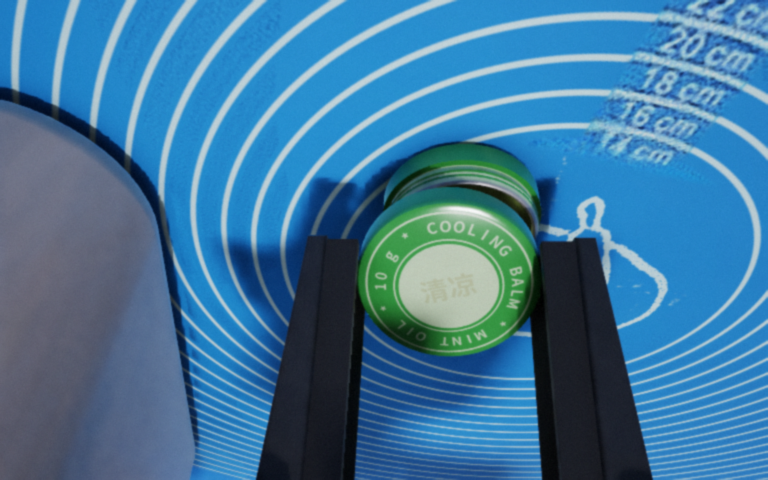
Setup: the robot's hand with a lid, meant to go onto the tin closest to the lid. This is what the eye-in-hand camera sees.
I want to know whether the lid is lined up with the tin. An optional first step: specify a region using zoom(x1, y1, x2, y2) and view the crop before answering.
zoom(270, 120, 580, 430)
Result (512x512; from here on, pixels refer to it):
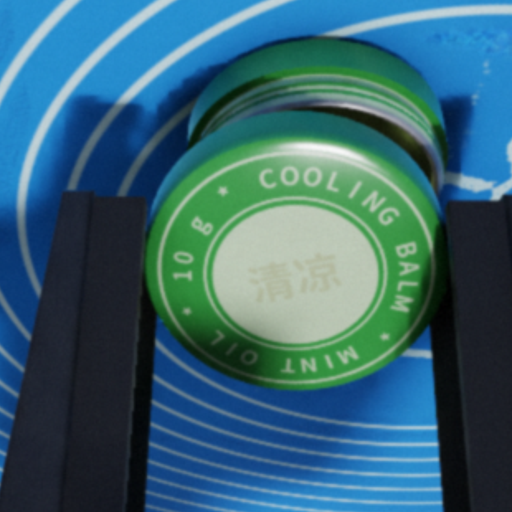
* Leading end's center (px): (293, 246)
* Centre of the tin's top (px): (315, 193)
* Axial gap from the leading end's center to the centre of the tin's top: 11 mm
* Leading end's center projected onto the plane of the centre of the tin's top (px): (292, 194)
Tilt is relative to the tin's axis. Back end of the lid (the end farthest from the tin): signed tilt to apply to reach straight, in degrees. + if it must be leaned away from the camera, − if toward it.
20°
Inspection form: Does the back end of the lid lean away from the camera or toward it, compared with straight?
The back end leans 20° toward the camera.
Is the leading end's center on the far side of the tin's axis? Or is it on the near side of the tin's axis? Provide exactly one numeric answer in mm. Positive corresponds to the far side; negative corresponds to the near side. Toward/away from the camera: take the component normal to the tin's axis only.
0
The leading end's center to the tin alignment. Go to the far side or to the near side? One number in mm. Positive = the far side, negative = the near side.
0
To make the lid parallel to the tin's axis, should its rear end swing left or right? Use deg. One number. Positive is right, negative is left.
-1
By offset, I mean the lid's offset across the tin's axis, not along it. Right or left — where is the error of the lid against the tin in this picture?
Left
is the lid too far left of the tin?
yes
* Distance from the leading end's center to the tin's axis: 4 mm
